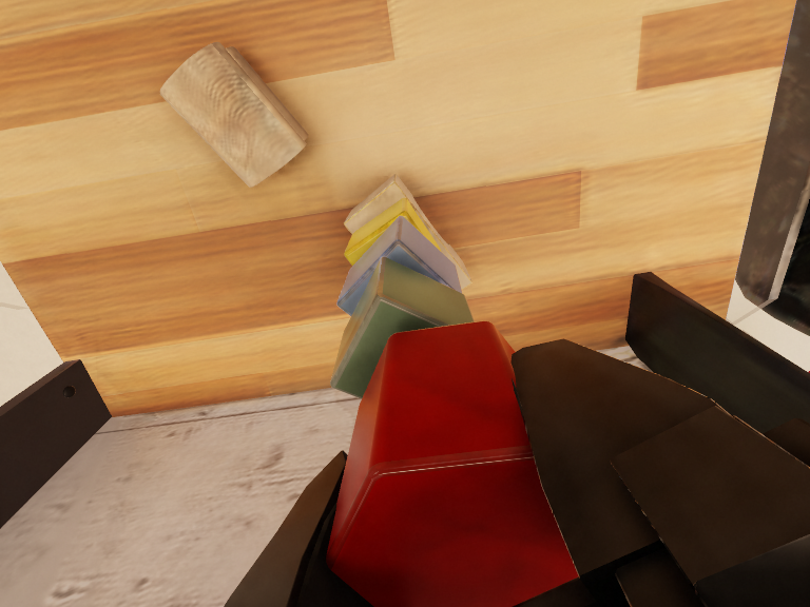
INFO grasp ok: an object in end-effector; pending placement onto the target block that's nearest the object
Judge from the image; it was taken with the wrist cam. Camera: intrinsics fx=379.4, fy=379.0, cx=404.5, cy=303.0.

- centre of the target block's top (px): [404, 366]
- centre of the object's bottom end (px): [448, 395]
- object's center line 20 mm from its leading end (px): [459, 457]
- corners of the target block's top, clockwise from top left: [377, 293], [485, 342], [427, 427], [327, 389]
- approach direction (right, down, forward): [-0.02, -0.41, 0.91]
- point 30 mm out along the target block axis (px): [407, 461]
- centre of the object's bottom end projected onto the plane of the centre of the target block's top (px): [445, 379]
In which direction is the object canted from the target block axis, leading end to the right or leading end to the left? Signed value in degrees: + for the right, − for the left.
+1
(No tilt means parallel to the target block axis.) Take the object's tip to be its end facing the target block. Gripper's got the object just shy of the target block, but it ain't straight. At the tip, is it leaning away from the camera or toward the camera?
Away
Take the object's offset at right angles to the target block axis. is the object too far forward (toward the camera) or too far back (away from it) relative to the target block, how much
too far back, 5.3 mm
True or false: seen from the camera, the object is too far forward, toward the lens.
False
